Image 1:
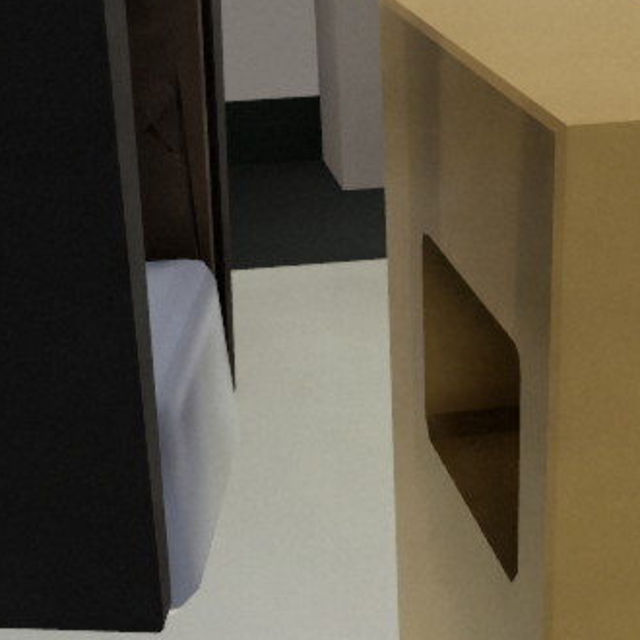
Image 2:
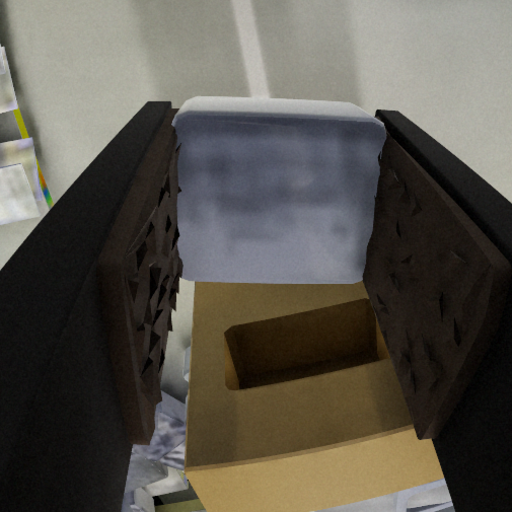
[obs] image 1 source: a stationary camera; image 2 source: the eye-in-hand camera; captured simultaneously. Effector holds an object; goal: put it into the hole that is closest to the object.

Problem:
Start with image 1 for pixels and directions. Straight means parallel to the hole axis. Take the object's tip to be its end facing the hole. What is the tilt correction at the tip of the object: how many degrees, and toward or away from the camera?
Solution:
14° away from the camera

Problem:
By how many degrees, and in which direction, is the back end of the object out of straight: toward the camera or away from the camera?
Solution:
14°, away from the camera

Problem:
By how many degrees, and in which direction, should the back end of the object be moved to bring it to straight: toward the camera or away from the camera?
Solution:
14°, toward the camera

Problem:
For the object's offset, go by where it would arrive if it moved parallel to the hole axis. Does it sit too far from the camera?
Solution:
No.

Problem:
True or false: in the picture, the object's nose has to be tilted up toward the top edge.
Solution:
True

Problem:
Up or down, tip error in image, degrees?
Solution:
Down 2°

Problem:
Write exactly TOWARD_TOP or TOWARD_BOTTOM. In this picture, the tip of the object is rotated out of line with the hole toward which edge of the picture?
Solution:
TOWARD_BOTTOM
